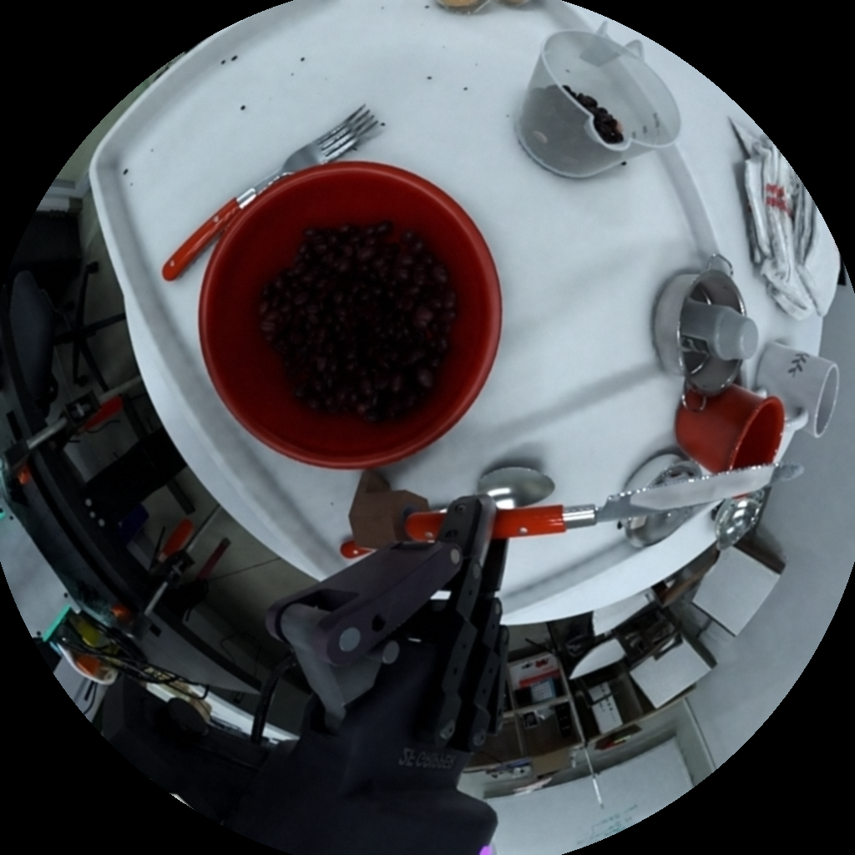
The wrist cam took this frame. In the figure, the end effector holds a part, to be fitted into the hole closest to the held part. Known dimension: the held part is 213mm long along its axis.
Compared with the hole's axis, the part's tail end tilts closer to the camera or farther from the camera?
farther
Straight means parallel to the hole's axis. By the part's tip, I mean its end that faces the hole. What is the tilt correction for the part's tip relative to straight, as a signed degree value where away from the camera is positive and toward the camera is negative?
+4.3°
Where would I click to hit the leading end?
(407, 527)
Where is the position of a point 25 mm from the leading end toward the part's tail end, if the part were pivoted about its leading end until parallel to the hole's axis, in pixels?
(444, 526)
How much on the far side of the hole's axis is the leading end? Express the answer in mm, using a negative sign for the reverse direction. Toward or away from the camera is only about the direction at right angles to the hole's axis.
-8.7
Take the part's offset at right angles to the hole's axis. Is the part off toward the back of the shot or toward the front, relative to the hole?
Toward the front
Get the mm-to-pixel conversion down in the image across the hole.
1.7
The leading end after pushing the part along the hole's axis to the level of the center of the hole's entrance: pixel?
(404, 527)
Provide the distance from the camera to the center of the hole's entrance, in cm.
18.7 cm
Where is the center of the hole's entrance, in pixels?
(414, 523)
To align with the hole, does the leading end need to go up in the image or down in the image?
up
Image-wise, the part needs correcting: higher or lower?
Higher
